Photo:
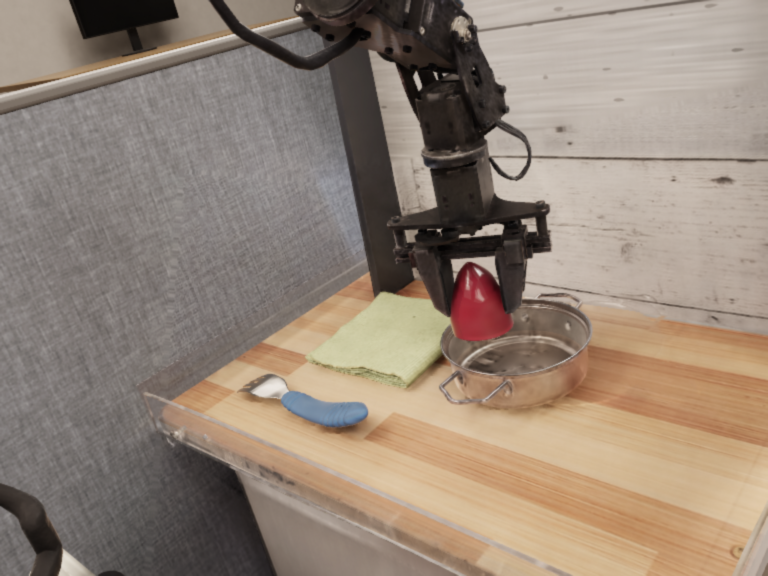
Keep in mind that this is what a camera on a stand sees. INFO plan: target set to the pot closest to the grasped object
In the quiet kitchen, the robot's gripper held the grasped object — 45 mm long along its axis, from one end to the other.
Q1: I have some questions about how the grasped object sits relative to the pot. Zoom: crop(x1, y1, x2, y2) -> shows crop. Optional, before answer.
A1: crop(250, 190, 580, 520)
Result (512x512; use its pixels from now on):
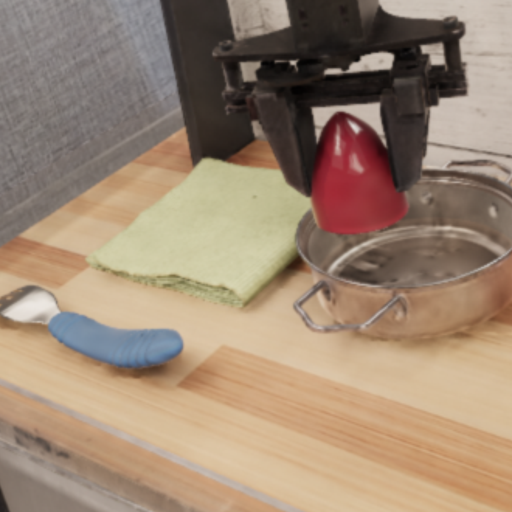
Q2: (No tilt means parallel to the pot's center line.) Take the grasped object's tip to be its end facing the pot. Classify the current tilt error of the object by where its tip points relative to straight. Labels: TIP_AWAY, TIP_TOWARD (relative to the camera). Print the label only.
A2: TIP_TOWARD
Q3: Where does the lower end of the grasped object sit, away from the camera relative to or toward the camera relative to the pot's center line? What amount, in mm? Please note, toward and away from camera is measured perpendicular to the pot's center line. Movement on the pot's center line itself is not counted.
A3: 9.8 mm away
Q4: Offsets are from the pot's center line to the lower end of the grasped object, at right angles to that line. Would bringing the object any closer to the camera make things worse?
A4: No
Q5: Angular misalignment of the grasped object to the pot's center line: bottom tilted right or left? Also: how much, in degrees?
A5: 1 deg left
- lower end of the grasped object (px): (361, 213)
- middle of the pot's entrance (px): (409, 223)
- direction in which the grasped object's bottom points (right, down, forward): [0.19, 0.92, 0.34]
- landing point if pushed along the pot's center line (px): (362, 218)
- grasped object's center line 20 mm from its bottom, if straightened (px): (354, 172)
